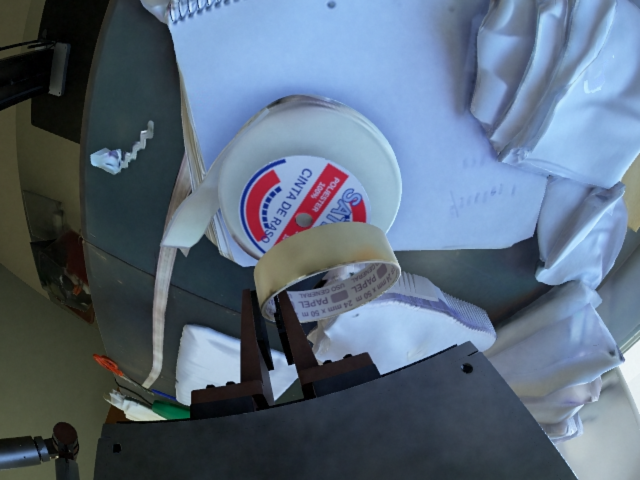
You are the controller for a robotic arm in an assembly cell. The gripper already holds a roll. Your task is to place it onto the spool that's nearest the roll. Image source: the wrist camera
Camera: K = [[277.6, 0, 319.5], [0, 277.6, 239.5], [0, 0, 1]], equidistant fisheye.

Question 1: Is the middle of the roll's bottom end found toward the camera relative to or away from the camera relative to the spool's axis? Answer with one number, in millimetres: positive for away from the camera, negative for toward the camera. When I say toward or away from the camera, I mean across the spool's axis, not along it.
+17.4

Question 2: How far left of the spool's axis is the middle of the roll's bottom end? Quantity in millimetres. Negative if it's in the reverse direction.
-12.2

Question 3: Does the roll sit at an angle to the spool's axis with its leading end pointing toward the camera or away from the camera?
toward

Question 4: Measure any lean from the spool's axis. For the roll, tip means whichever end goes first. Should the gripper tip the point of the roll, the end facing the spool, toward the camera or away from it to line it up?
Away from it

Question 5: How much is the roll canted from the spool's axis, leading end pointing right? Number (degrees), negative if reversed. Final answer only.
-18

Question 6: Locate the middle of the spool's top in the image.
[304, 220]

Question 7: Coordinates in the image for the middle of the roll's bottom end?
[322, 263]

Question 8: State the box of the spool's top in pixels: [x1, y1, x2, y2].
[238, 155, 371, 270]

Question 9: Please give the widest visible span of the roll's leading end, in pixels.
138 px

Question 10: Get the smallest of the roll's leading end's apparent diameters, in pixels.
62 px

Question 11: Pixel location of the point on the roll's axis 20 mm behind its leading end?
[332, 294]

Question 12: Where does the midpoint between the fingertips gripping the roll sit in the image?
[267, 304]

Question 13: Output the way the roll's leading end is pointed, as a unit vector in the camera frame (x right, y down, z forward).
[-0.27, -0.82, 0.51]

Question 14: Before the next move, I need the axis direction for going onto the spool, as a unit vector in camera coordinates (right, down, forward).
[0.02, -0.60, 0.80]

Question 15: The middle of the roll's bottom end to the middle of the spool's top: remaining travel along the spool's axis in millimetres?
18.0 mm

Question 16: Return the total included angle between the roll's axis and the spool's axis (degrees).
27 degrees
